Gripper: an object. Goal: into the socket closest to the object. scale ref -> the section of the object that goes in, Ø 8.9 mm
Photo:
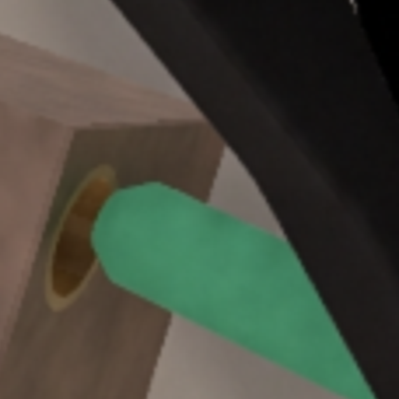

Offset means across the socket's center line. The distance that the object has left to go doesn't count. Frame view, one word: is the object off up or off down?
up
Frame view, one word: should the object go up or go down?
down
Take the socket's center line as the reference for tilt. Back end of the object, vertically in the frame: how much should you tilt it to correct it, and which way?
5°, up
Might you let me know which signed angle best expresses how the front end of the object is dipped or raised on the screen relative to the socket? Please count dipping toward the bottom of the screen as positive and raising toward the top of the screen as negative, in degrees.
-5°
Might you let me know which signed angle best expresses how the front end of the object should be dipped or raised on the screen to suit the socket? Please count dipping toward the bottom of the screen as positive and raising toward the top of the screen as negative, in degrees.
+5°
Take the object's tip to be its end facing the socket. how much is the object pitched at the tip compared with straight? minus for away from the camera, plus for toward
-4°
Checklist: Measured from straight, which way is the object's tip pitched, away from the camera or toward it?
The tip is pitched 4° away from the camera.
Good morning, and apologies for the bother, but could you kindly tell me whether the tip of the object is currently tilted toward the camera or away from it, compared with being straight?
Away
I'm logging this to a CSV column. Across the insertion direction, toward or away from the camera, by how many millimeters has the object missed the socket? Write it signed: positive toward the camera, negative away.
-1.7
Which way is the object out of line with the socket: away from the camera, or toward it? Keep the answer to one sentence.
It is out of line away from the camera.
